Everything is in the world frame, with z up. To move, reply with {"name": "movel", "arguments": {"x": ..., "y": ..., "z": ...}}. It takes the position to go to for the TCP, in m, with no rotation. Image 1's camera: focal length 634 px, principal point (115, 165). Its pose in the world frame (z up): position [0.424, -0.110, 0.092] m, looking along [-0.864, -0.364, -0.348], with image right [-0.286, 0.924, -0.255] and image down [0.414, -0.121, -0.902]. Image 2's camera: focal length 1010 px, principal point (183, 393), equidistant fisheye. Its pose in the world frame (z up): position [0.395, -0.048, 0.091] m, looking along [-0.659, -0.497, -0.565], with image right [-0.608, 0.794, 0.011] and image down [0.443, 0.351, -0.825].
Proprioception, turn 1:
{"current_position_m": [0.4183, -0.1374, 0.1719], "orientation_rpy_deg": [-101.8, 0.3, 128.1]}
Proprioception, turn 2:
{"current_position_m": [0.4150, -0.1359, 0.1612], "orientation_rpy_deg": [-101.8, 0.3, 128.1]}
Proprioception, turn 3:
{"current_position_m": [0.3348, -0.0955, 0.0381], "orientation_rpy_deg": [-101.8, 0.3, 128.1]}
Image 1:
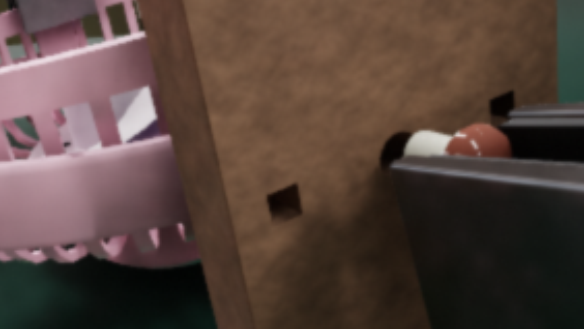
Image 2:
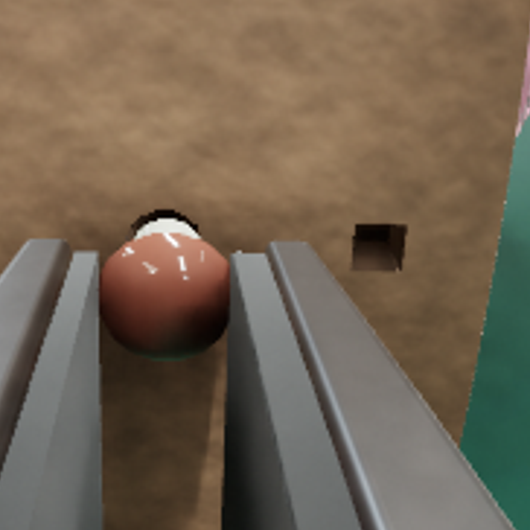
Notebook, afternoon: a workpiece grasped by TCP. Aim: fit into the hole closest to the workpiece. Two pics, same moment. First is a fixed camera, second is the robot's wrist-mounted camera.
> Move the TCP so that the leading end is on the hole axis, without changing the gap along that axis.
{"name": "movel", "arguments": {"x": 0.3350, "y": -0.0957, "z": 0.0366}}

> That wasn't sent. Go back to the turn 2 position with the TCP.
{"name": "movel", "arguments": {"x": 0.4150, "y": -0.1359, "z": 0.1612}}
